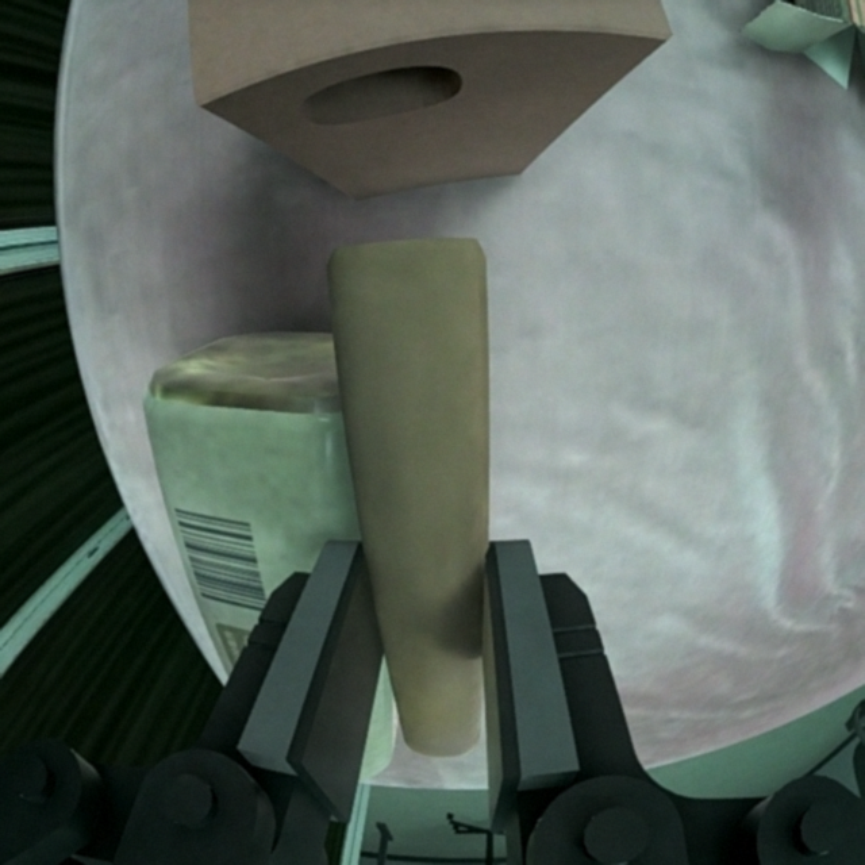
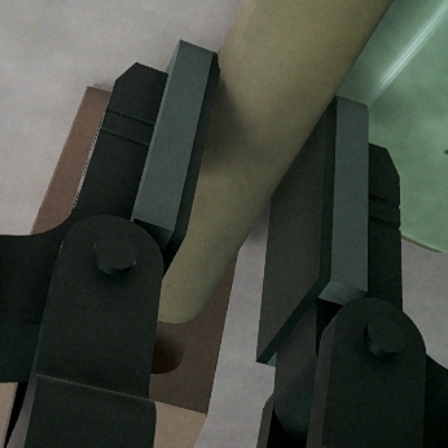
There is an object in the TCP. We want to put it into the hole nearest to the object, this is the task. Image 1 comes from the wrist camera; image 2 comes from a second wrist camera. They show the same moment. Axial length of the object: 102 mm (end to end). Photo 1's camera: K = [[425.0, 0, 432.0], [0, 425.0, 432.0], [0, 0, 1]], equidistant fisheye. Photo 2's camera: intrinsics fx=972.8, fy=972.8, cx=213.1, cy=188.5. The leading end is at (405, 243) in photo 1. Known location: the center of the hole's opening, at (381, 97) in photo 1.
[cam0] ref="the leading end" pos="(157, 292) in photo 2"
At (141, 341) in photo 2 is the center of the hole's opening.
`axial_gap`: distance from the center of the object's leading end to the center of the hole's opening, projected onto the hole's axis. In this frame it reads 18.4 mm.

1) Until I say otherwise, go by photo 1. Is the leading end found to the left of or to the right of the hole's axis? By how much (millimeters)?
Left, 0.5 mm
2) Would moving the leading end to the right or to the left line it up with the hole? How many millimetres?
Right, 0.5 mm
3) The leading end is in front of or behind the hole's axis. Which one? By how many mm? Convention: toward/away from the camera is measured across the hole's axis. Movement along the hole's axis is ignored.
In front, 0.2 mm
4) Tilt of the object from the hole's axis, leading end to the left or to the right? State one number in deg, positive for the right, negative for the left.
7
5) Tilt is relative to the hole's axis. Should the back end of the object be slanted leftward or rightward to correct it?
It should be slanted rightward.
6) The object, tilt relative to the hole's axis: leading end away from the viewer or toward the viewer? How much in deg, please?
0°
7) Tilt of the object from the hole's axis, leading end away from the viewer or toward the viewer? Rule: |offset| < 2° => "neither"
neither
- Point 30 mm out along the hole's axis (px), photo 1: (427, 340)
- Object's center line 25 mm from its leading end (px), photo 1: (419, 447)
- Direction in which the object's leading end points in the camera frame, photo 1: [-0.05, -0.92, -0.38]
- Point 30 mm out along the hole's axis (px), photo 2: (166, 254)
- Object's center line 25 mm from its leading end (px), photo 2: (198, 217)
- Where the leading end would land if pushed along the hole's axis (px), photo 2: (142, 342)
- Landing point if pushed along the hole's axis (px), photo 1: (377, 97)
